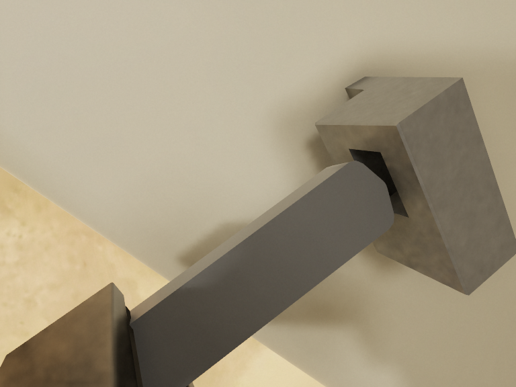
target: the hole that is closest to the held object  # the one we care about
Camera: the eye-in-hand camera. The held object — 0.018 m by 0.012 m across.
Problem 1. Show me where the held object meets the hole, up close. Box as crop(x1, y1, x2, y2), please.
crop(120, 77, 430, 387)
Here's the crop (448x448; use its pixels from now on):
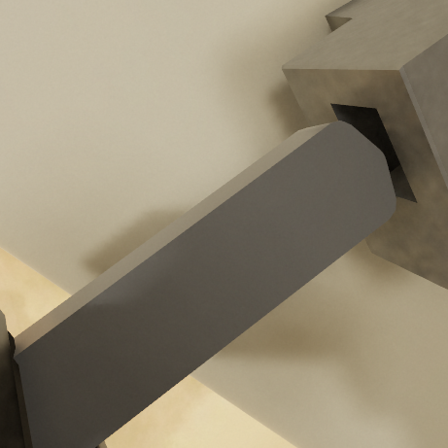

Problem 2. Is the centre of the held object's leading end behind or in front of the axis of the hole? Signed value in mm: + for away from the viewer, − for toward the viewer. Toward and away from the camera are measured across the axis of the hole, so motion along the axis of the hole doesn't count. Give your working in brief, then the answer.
Leading end at [363, 155], hole at [372, 151]
Gap along the axis ≈ 2.6 mm
Pushed straight in, it lands at [375, 147]
Its miss has a component of 5.0 px toward the viewer
Scale that way ≈ 2.77 px/mm
Offset = 5.0 / 2.77 = 1.8 mm
Answer: -1.8

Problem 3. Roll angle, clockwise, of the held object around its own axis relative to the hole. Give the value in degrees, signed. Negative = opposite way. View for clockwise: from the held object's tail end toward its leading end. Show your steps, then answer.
Across its leading end, its midline runs from [348, 130] to [378, 180]
Matched to the hole, that would run from [352, 130] to [374, 179]
So it's rolled about 13° anticlockwise
Answer: -13

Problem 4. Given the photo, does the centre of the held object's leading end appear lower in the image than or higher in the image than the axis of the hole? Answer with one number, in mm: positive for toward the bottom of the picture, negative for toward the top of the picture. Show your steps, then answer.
Leading end at [363, 155], hole at [372, 151]
Gap along the axis ≈ 2.6 mm
Pushed straight in, it lands at [375, 147]
Its miss has a component of 2.2 px toward the top of the picture
Scale that way ≈ 5.95 px/mm
Offset = 2.2 / 5.95 = 0.4 mm
Answer: -0.4

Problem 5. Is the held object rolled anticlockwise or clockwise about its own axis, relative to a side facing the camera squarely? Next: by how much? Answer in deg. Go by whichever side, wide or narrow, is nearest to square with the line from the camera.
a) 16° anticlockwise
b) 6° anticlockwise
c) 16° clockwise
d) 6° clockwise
c
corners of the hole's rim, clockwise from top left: [330, 103], [376, 108], [417, 203], [369, 187]
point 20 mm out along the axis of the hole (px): [282, 218]
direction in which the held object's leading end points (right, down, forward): [0.80, -0.56, 0.22]
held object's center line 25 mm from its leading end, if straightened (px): [246, 242]
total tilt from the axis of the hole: 1°
